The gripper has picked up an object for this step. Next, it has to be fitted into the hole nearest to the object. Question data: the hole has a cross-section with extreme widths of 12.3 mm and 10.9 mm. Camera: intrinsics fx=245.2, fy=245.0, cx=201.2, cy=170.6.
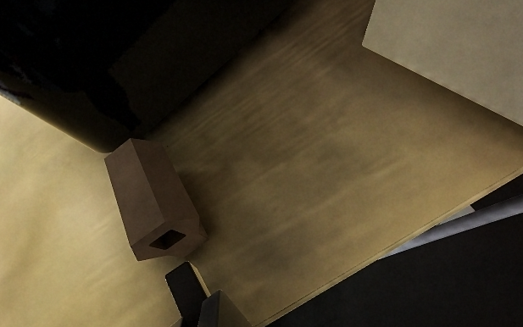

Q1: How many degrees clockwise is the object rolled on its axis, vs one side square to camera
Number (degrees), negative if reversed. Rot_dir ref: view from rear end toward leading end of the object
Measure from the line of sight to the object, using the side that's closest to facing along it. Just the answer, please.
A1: -10.7
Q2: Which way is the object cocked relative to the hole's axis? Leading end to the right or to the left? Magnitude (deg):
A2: 3.4° left
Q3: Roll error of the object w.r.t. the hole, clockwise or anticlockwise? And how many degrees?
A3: 13.3° clockwise
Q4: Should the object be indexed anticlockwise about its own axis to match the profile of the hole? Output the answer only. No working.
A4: Yes
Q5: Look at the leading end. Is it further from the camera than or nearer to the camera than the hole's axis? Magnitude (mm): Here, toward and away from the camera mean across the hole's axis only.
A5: 0.1 mm further
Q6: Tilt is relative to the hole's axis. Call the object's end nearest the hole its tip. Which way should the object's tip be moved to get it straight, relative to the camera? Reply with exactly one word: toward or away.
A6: toward
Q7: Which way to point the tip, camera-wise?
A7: Toward the camera.
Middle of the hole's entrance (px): [168, 240]
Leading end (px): [180, 270]
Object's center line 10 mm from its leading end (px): [193, 298]
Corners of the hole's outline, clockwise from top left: [147, 245], [170, 229], [187, 235], [165, 250]
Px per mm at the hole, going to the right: 2.7
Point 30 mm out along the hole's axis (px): [202, 324]
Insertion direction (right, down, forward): [-0.43, -0.71, 0.56]
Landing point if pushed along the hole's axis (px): [168, 240]
